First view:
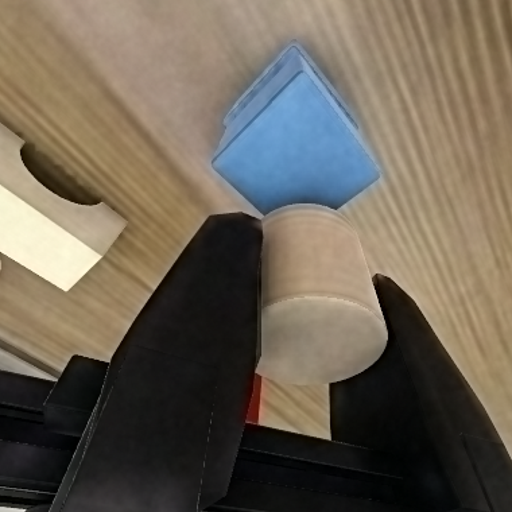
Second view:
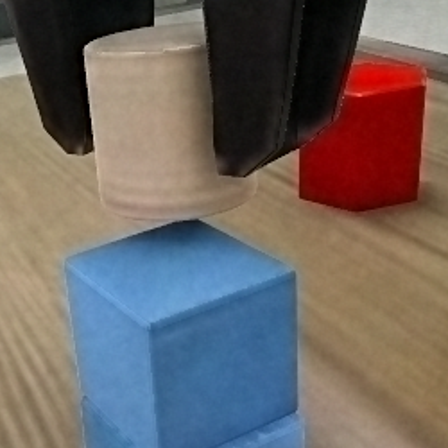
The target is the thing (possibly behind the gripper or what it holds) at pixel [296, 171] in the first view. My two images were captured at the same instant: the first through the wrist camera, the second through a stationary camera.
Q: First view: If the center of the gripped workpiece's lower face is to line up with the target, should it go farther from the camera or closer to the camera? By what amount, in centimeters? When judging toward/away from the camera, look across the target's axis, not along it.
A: Closer, 1.97 cm
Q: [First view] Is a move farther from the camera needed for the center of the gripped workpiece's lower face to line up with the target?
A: No
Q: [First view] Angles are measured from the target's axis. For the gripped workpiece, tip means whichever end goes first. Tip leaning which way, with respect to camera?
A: Toward the camera.
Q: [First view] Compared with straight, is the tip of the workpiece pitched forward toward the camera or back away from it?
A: The tip is pitched forward toward the camera.
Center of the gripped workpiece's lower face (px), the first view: (301, 250)
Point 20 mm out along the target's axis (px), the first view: (298, 215)
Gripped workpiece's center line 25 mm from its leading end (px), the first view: (308, 329)
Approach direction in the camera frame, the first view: [0.03, -0.62, 0.79]
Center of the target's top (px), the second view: (173, 261)
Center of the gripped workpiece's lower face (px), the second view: (177, 195)
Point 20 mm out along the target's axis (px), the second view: (165, 148)
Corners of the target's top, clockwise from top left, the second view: (58, 256), (192, 212), (300, 266), (148, 323)
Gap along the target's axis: 0.39 cm
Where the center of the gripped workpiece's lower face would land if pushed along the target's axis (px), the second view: (178, 214)
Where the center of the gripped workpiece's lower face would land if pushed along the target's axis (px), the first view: (301, 242)
